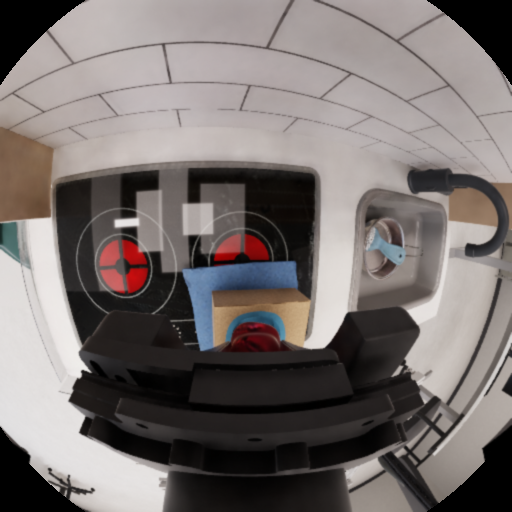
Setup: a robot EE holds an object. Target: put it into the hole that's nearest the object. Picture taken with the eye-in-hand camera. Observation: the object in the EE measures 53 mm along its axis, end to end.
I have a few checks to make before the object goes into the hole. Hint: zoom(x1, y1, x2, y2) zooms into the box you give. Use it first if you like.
zoom(210, 290, 310, 390)
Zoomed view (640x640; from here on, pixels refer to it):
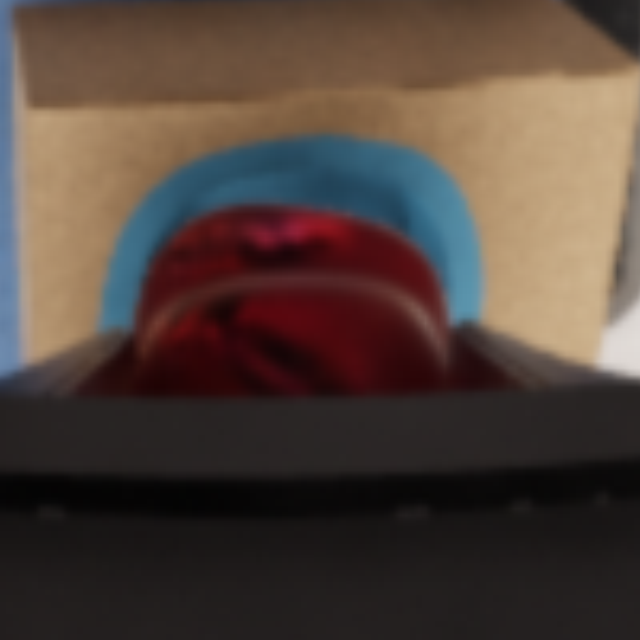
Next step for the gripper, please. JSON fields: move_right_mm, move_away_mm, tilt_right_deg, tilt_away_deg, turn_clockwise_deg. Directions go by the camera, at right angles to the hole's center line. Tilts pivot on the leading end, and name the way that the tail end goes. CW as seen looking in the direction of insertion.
{"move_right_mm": 1.2, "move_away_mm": 3.7, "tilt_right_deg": 15, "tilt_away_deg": -1, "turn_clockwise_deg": 0}
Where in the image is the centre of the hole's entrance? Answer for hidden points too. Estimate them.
(294, 309)
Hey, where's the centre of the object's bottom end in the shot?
(287, 315)
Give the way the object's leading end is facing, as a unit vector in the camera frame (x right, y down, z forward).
[-0.01, -0.29, 0.96]
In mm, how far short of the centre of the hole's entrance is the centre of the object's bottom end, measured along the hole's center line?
6 mm
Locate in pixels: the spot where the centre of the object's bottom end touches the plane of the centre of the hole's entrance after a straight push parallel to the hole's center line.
(277, 292)
